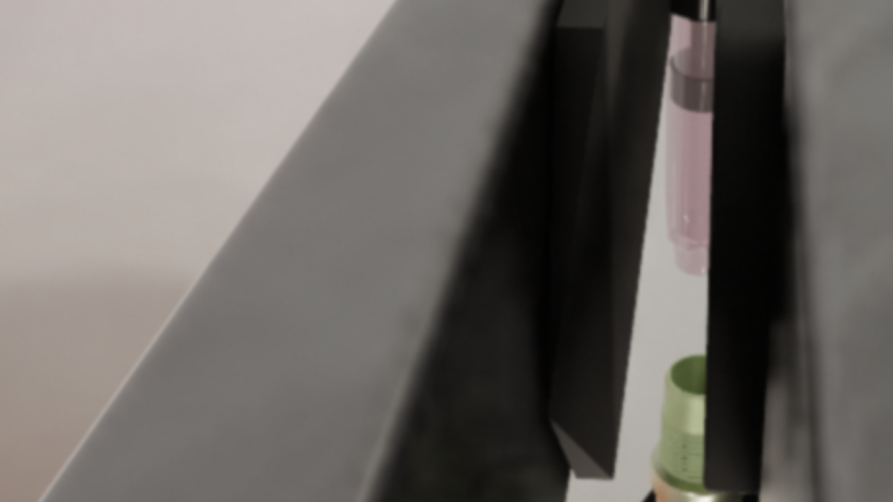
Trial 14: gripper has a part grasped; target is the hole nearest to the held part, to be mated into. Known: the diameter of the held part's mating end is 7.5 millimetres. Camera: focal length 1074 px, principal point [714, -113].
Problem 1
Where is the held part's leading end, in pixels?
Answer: [699, 256]
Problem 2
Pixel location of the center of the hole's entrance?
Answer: [702, 374]
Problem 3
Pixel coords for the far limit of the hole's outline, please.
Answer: [703, 355]
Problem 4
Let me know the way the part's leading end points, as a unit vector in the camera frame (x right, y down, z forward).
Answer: [-0.02, 0.93, 0.38]
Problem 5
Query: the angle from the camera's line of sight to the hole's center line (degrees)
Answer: 56
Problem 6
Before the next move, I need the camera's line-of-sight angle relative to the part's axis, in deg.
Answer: 49
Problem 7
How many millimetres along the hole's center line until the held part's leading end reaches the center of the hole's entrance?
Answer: 17.3 mm
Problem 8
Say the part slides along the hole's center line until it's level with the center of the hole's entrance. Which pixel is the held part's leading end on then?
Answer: [695, 409]
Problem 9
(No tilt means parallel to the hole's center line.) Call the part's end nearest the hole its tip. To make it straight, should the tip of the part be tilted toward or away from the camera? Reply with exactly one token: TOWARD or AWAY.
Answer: TOWARD
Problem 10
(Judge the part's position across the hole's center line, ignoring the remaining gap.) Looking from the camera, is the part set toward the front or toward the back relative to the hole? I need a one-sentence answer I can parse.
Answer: It is set toward the front.
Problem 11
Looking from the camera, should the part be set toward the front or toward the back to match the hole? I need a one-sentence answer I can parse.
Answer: It should be set toward the back.
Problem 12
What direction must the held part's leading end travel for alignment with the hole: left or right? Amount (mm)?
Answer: 0.6 mm right
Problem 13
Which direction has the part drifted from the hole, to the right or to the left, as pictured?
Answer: It has drifted to the left.
